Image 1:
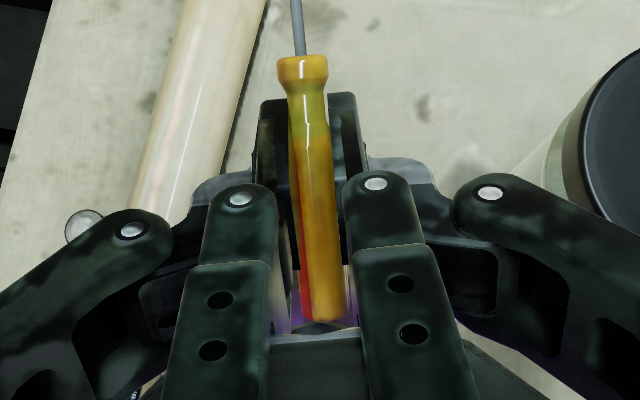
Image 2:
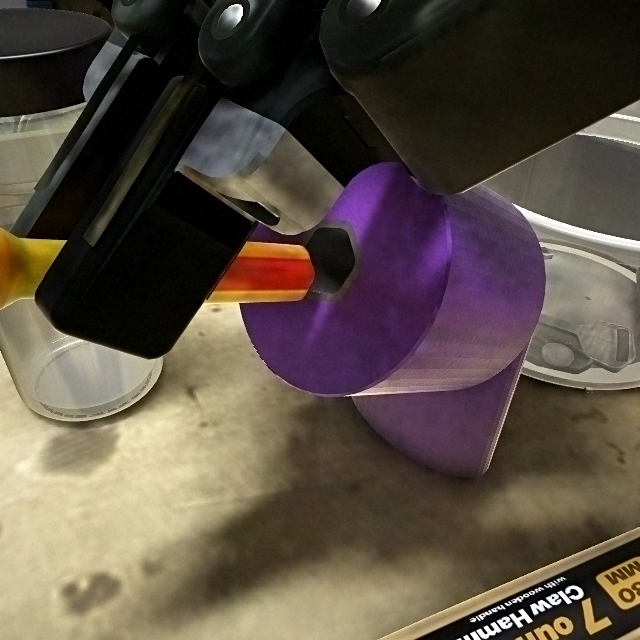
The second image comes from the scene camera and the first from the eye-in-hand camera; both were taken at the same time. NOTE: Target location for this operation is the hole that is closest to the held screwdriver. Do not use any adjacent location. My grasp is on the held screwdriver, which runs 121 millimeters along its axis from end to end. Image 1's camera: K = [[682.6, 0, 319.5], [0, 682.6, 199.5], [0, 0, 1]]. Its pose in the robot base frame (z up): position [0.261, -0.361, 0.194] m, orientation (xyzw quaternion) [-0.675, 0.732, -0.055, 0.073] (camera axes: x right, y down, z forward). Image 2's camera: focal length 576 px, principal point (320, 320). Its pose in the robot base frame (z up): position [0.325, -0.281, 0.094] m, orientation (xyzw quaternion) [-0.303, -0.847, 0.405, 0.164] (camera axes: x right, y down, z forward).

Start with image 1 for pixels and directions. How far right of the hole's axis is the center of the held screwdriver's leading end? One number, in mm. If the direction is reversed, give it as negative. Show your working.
Leading end at (326, 314), hole at (315, 338)
Gap along the axis ≈ 3.5 mm
Pushed straight in, it lands at (327, 327)
Its miss has a component of 12.9 px right
Scale that way ≈ 4.22 px/mm
Offset = 12.9 / 4.22 = 3.1 mm
So: 3.1

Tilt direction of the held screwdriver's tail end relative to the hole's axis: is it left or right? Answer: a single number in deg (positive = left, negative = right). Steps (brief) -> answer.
Leading end at (326, 314)
50 mm back along its center line: (305, 104)
If it were straight, that would be at (308, 108)
The difference has a component of 1.6 px left
At about 4.58 px/mm, that's 1.6 / 4.58 = 0.3 mm
Its tail end leans asin(0.3 / 50) = 0° that way
So: 0

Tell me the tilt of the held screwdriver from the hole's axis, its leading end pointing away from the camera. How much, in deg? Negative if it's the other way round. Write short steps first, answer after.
If it were straight, the held screwdriver would be seen about 61° from end-on
It's seen about 68° from end-on
Its tail end leans 68 - 61 = 7° away from the camera, so its leading end points towards the camera
So: -7

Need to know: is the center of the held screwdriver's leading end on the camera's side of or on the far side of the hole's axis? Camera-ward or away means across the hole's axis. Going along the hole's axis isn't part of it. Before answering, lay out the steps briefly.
Image 1: leading end at (326, 314), hole at (315, 338)
Image 2: leading end at (296, 272), hole at (326, 260)
Let g be the gap along the axis, d the offset away from image 1's camera, and s the offset to the right in image 1
s ≈ 3.1 mm
In image 1 it looks 5.4 mm out along the axis: 0.85 g + 0.52 d - 0.01 s = 5.4
In image 2 it looks 3.7 mm across the axis (down is positive): 0.97 d - 0.23 s = 3.7
Solving: g = 3.6 mm, d = 4.5 mm
So: far side
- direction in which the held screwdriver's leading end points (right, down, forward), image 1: [0.09, 0.97, 0.22]
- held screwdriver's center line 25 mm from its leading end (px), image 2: (192, 270)
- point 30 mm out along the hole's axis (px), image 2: (209, 233)
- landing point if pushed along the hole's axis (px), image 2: (307, 274)
